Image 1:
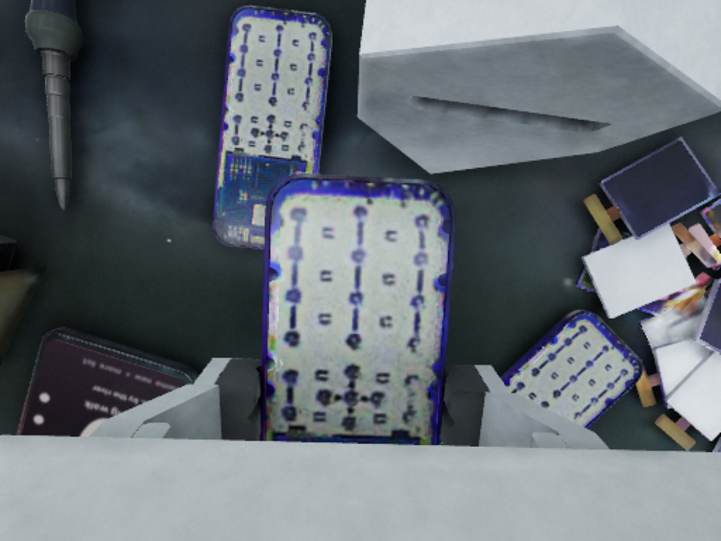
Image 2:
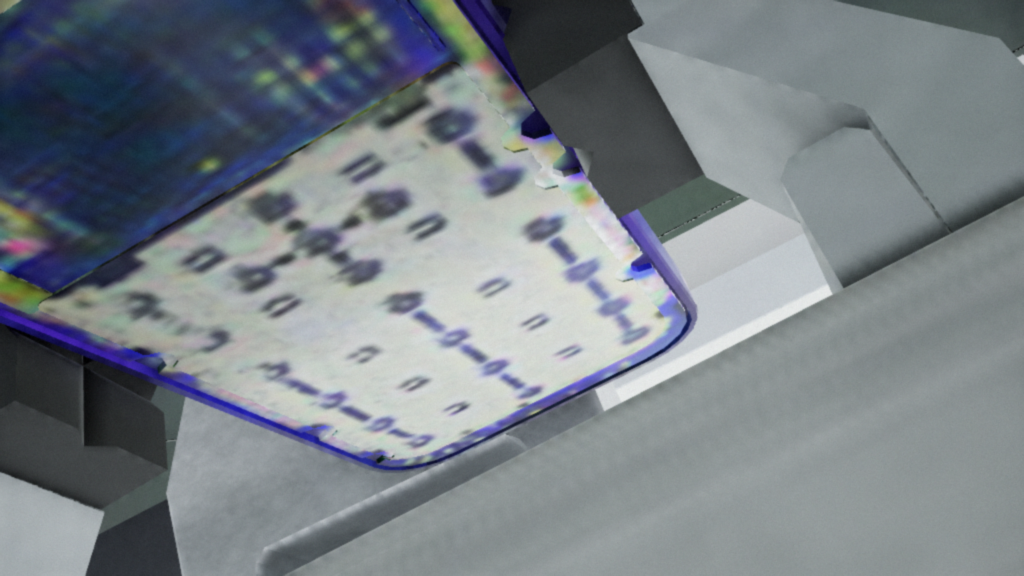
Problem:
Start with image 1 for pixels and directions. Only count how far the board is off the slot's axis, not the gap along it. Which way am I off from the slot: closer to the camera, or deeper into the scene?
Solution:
Closer to the camera.

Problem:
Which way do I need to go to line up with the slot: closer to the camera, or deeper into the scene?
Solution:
Deeper into the scene.

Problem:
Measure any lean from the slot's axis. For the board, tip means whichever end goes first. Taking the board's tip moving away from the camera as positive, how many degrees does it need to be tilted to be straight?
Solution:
2°

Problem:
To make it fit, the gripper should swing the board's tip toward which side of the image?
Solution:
Right

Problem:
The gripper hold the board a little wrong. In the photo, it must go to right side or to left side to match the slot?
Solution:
Right side
